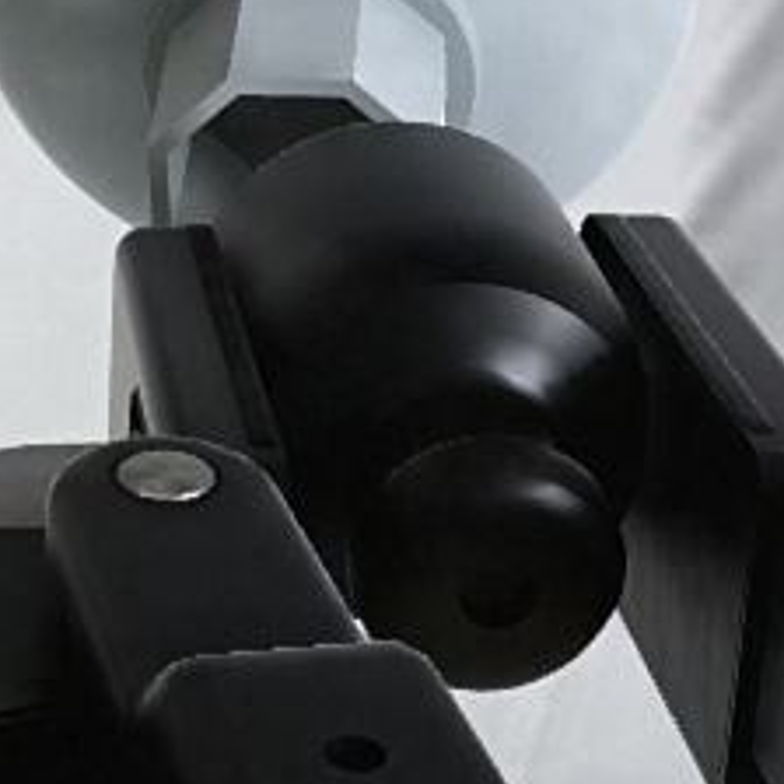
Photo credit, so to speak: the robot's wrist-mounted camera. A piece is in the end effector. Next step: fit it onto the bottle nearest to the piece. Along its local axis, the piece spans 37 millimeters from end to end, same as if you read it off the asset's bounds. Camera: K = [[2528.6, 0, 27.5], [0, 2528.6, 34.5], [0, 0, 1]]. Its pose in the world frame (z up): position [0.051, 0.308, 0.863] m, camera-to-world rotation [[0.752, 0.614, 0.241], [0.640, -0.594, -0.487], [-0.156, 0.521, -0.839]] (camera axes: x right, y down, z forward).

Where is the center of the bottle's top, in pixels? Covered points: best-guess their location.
[294, 201]
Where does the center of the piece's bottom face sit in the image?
[380, 296]
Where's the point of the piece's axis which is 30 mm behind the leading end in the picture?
[472, 531]
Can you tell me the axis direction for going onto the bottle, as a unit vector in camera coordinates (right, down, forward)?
[0.16, -0.52, 0.84]
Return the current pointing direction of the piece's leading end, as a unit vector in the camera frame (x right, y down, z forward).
[-0.05, -0.36, 0.93]
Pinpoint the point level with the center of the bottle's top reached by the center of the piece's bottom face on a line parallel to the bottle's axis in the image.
[385, 221]
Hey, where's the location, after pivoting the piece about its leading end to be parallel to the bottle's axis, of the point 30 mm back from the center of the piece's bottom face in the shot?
[360, 603]
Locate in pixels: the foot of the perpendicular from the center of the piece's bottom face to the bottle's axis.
[285, 275]
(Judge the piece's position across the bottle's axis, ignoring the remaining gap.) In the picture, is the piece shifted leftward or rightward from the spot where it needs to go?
It's shifted rightward.
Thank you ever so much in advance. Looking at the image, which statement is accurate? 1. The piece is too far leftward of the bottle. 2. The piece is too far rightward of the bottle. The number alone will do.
2
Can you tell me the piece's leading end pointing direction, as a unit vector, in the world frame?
[-0.03, -0.27, -0.96]
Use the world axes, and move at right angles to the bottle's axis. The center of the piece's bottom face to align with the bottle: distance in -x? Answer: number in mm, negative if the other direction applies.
5.7
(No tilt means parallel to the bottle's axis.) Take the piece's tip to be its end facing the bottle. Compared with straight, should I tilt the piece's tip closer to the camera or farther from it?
Closer to the camera.
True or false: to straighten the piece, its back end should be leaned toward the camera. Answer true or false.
false
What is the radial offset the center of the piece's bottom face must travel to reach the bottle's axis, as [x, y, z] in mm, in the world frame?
[-5.7, -3.5, 0.0]
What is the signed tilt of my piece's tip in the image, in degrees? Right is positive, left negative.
-11.6°
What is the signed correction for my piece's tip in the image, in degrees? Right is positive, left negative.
11.6°
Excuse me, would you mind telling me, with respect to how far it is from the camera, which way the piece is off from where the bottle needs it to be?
Too far from the camera
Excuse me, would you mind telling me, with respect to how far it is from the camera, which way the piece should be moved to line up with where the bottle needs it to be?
Nearer the camera
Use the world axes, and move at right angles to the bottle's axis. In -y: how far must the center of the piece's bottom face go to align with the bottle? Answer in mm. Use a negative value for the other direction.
3.5
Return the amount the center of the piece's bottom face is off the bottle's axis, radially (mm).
6.7 mm
